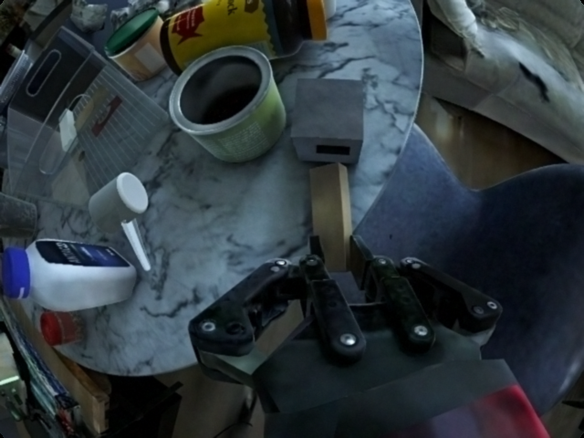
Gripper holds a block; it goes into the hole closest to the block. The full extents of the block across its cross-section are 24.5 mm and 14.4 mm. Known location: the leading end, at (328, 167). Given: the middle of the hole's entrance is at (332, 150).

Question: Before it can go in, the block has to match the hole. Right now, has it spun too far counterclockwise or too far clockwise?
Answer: counterclockwise

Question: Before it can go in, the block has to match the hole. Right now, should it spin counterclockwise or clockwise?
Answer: clockwise

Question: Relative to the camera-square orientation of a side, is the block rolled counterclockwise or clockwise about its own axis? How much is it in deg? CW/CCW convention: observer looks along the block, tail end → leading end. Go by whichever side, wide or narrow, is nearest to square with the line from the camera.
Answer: 27° counterclockwise

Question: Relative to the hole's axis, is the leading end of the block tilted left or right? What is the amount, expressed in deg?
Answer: 8° left

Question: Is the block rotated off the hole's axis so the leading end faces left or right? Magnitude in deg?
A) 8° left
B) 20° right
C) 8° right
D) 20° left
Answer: A
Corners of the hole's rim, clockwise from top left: (314, 144), (350, 146), (349, 155), (316, 153)
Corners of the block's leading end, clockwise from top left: (309, 168), (338, 161), (346, 167), (318, 173)
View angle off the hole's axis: 66°
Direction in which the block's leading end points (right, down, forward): [-0.04, -0.99, 0.13]
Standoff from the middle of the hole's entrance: 14 mm
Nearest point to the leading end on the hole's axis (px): (331, 166)
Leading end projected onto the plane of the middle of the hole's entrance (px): (329, 151)
